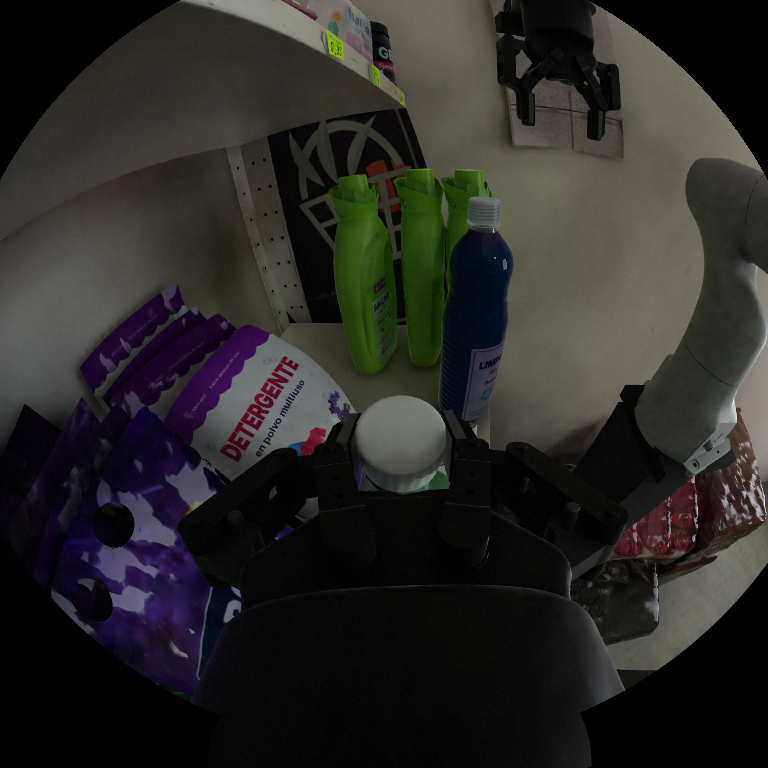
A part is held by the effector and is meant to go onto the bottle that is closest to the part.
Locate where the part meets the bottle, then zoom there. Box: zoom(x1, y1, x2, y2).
zoom(330, 390, 470, 530)
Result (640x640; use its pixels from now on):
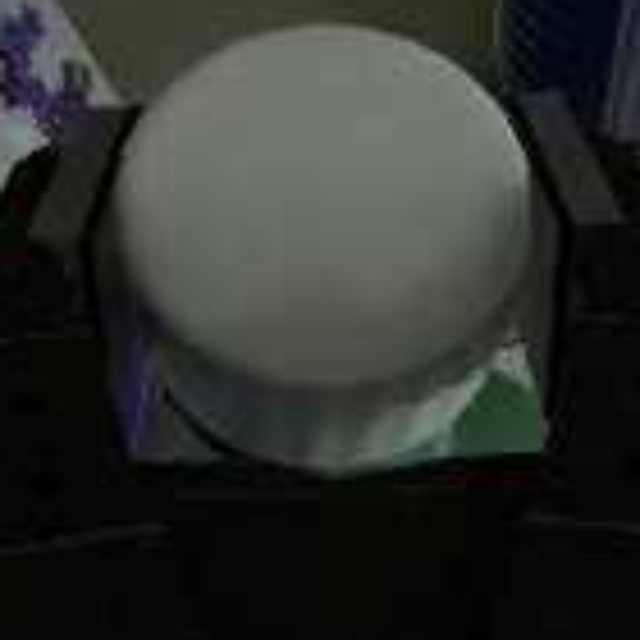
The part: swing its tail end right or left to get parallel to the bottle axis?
Left
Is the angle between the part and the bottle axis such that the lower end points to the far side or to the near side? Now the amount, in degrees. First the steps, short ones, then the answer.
Lower end at [324, 303]
30 mm back along its center line: [326, 206]
If it were straight, that would be at [306, 149]
The difference has a component of 54.3 px to the near side
At about 7.82 px/mm, that's 54.3 / 7.82 = 6.9 mm
Its tail end leans asin(6.9 / 30) = 13° that way, so its lower end points to the far side
Final answer: Far side, 13°
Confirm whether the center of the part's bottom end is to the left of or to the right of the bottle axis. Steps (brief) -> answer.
Lower end at [324, 303], bottle at [303, 337]
Gap along the axis ≈ 7.9 mm
Pushed straight on, it lands at [327, 336]
Its miss has a component of 24.1 px right
Scale that way ≈ 8.05 px/mm
Offset = 24.1 / 8.05 = 3.0 mm
Final answer: Right
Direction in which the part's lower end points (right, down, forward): [0.04, 0.54, 0.84]
